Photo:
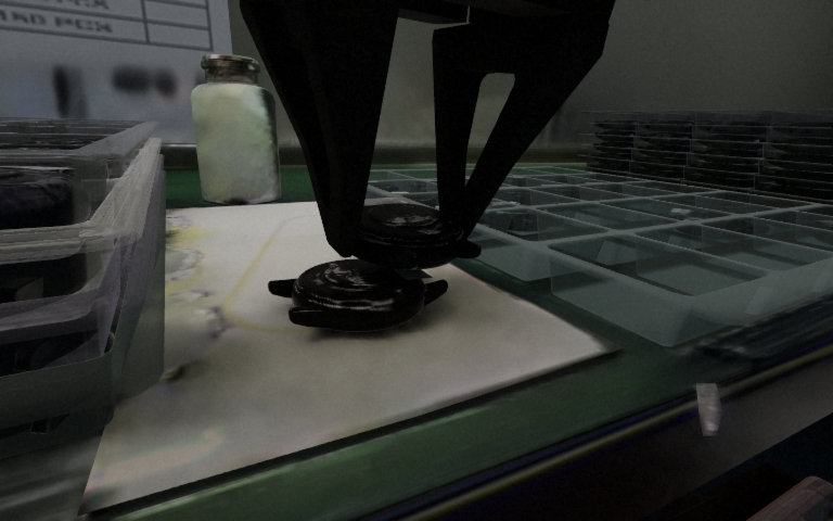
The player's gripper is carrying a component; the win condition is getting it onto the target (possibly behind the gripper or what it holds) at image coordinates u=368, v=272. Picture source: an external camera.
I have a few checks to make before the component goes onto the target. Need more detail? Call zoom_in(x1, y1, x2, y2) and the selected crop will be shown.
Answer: zoom_in(240, 150, 500, 410)
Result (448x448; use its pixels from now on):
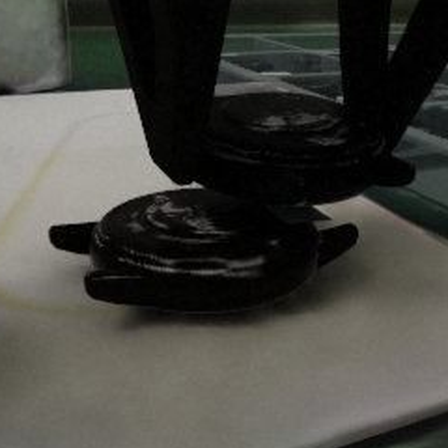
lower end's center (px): [276, 165]
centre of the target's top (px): [221, 210]
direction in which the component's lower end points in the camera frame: [-0.11, 0.91, 0.40]
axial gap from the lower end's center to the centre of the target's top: 6 mm
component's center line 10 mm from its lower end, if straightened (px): [277, 119]
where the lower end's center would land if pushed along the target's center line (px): [275, 194]
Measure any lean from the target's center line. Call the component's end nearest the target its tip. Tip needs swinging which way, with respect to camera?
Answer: Toward the camera.
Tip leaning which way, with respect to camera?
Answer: Away from the camera.
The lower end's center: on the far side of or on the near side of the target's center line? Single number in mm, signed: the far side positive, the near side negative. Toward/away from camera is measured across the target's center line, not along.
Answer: 11
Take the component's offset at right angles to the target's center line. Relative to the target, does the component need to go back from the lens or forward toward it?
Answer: Forward toward the lens, 11 mm.
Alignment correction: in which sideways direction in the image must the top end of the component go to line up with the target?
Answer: Left
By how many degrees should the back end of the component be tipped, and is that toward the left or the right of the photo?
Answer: 4°, toward the left.
